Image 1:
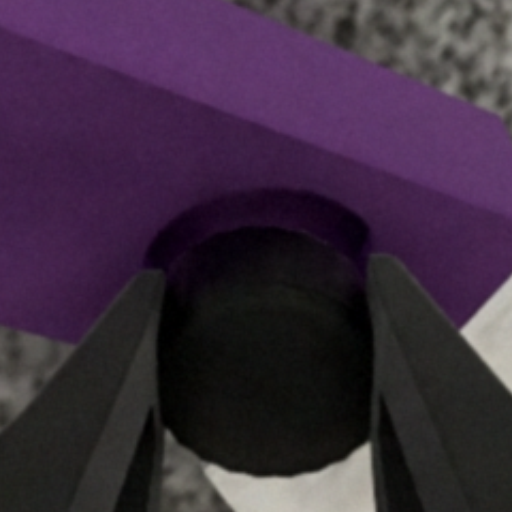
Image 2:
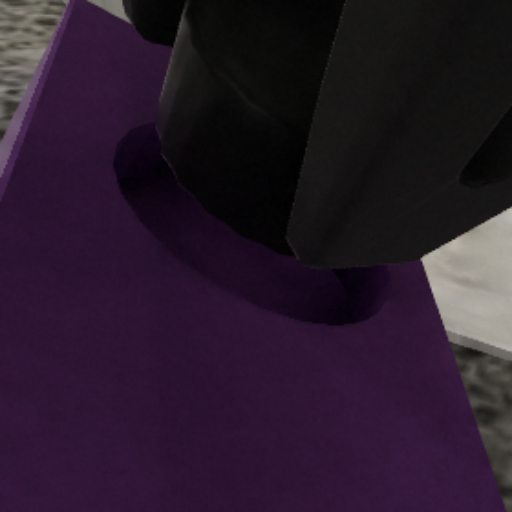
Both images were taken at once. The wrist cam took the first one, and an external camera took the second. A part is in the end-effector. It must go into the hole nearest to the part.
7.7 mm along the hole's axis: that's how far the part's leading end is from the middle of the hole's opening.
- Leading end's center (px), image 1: (265, 315)
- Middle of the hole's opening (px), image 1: (262, 275)
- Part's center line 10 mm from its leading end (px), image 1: (265, 371)
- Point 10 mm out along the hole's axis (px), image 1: (270, 338)
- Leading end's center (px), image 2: (297, 166)
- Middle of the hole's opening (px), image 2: (269, 219)
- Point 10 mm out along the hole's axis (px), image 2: (317, 149)
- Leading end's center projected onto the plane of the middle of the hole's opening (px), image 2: (260, 220)
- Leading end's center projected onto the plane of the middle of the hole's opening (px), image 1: (259, 267)
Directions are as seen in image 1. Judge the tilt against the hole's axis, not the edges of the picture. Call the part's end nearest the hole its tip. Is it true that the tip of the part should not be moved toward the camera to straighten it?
No
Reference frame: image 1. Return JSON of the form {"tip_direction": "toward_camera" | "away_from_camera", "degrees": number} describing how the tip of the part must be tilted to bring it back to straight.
{"tip_direction": "toward_camera", "degrees": 14}
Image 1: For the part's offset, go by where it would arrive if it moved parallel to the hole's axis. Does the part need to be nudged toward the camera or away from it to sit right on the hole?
Away from it
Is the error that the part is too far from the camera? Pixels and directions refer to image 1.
No
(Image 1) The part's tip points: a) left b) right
b
